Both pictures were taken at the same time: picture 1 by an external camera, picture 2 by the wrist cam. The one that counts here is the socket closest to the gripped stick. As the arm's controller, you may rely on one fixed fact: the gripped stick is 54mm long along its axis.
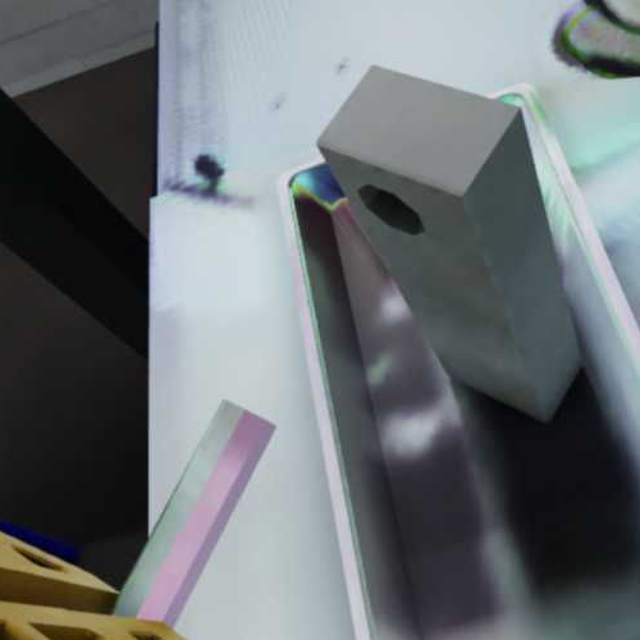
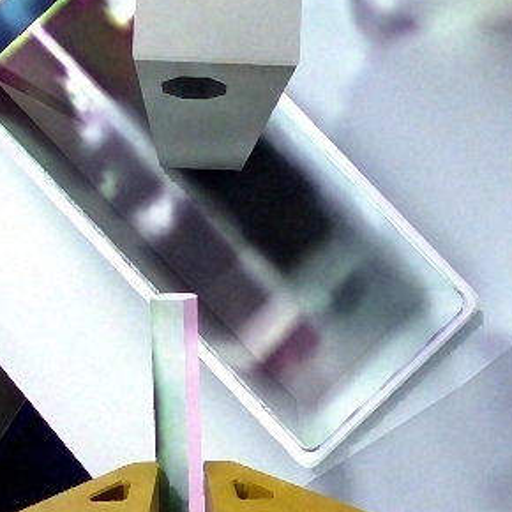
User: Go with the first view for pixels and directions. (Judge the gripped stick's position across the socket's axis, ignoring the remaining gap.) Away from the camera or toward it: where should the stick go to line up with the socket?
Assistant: Toward it
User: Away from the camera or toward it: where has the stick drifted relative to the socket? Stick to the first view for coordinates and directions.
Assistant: Away from it
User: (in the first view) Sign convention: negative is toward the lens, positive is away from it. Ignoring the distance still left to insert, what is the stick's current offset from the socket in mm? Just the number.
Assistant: 3.0
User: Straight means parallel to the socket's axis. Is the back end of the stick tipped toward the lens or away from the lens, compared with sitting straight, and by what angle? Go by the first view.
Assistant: Away from the lens, 3°
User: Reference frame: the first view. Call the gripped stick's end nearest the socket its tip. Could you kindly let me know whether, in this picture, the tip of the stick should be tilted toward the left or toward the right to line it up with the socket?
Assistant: The tip should be tilted toward the right.
